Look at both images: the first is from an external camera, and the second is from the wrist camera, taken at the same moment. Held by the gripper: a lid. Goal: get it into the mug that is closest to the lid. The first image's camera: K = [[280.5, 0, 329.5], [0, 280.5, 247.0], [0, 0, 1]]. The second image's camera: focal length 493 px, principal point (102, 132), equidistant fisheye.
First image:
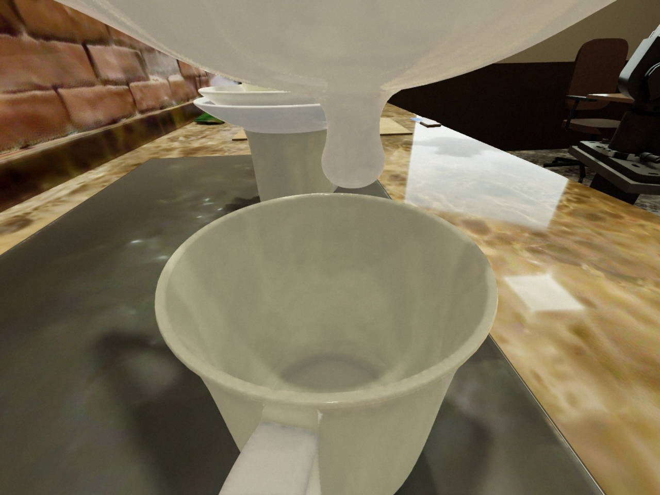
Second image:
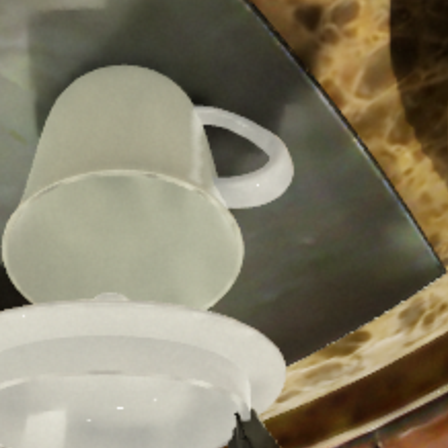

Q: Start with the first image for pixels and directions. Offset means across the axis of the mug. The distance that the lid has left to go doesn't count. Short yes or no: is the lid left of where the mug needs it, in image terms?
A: No
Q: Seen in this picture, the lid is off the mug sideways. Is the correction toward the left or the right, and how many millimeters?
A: Toward the left, 7.2 mm
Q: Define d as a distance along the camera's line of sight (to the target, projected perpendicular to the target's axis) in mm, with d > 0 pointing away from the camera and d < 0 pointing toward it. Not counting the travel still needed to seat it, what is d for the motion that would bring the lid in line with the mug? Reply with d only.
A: 1.1
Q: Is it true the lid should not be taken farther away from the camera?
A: No
